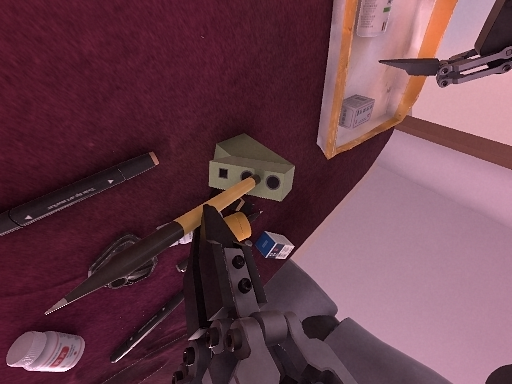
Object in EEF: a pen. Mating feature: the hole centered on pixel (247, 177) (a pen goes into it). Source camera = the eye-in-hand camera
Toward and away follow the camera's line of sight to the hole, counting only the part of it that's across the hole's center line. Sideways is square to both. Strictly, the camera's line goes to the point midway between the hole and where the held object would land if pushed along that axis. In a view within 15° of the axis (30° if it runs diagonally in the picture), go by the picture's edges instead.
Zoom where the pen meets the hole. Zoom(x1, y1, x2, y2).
zoom(190, 140, 290, 240)
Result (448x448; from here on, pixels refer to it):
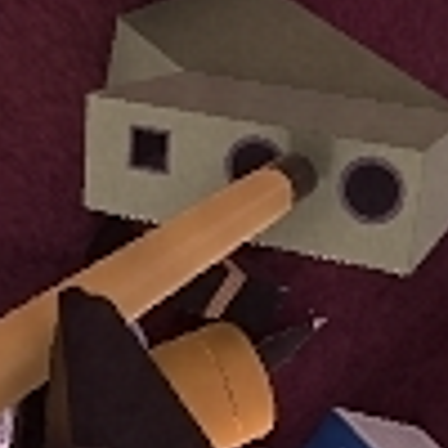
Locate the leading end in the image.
(296, 175)
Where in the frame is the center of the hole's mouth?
(256, 169)
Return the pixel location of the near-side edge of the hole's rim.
(278, 157)
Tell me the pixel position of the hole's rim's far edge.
(234, 181)
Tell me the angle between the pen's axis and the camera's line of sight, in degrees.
29 degrees
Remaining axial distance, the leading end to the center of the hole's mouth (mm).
0.6 mm
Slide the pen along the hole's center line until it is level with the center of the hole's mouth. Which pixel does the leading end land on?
(298, 174)
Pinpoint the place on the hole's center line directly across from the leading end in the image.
(254, 170)
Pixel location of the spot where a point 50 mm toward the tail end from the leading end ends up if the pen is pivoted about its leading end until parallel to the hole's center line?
(176, 244)
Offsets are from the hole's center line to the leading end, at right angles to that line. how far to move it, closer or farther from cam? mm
farther, 7.2 mm
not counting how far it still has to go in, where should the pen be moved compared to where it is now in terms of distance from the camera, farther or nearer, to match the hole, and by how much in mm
farther, 7.2 mm
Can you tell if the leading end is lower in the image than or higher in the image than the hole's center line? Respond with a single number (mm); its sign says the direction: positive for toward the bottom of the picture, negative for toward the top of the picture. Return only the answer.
4.6
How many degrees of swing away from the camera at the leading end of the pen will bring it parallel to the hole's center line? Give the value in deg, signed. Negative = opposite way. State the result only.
5
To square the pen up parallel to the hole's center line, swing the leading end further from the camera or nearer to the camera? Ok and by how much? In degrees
further, 5 degrees
